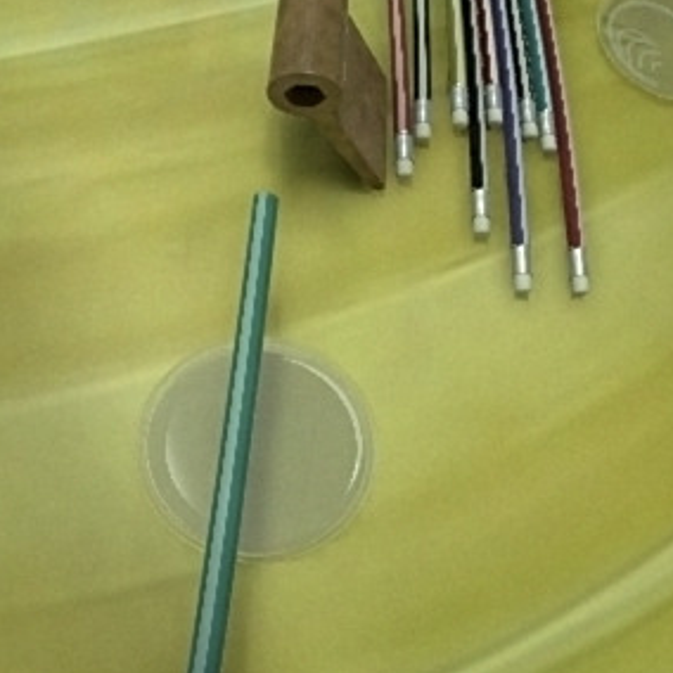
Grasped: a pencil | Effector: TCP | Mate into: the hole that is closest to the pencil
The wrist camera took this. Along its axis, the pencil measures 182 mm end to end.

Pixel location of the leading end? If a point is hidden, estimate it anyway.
[266, 198]

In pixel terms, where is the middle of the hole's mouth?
[304, 96]

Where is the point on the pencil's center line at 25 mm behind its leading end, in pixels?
[257, 275]

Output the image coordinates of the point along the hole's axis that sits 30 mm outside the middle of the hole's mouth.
[296, 182]

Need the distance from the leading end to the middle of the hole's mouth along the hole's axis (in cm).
3.2

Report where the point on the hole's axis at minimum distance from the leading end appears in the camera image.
[295, 187]

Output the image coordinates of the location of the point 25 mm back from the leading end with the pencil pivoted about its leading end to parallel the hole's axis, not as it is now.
[255, 277]

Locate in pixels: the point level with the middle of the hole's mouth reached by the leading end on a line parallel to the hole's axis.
[277, 108]

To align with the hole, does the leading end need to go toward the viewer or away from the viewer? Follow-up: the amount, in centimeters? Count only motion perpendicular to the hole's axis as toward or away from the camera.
0.8 cm toward

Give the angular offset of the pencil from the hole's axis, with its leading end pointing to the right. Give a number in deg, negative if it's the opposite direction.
-1

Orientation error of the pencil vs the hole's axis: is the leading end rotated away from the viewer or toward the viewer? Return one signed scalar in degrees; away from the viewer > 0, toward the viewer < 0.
3

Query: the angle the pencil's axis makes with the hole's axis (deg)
3
